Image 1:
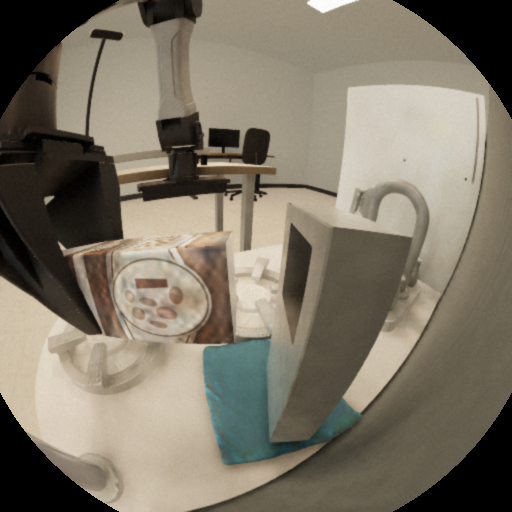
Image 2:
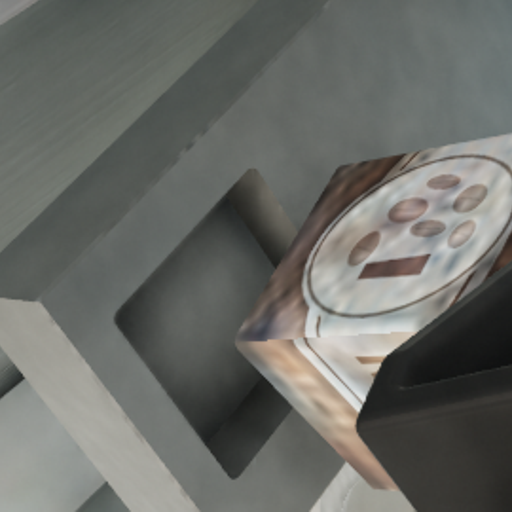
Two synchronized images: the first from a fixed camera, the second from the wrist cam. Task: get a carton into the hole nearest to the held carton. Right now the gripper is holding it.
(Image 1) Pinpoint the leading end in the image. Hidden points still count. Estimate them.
(232,280)

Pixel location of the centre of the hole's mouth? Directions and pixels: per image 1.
(292,277)

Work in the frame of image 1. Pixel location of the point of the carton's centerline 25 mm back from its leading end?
(175,282)

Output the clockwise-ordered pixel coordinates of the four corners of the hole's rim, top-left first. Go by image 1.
(290,222), (312,246), (292,346), (282,294)

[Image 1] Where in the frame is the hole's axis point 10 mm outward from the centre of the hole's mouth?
(268,276)

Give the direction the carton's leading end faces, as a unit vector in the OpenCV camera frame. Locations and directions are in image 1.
[1.00, -0.05, 0.05]

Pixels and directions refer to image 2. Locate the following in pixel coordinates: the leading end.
(359,325)

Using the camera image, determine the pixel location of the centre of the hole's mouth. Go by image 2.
(243,321)

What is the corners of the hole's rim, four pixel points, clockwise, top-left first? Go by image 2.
(253,163), (358,324), (233,483), (110,317)

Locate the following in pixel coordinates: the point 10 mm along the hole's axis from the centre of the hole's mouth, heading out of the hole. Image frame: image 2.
(280,325)

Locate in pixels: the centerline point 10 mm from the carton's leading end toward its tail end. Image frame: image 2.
(403,322)

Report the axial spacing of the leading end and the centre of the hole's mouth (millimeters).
24.2

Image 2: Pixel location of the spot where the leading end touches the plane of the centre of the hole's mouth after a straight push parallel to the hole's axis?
(265,315)

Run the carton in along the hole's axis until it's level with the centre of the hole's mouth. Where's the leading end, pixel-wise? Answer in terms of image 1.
(290,283)

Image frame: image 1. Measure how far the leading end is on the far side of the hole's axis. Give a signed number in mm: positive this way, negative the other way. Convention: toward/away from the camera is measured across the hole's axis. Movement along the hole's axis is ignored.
4.1

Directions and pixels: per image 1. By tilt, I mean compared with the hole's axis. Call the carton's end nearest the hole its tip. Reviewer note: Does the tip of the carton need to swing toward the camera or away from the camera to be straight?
The tip needs to swing 2° toward the camera.

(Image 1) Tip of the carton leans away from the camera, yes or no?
Yes

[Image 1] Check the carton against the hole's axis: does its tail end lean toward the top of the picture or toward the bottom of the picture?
down

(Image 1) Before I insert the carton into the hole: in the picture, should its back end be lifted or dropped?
Lifted

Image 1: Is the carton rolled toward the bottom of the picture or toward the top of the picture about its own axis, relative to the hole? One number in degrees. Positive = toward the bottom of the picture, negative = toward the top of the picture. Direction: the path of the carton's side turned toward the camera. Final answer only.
-7

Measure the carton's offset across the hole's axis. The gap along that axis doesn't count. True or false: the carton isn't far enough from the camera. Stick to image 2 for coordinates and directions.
False

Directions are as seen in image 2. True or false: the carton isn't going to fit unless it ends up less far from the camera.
True
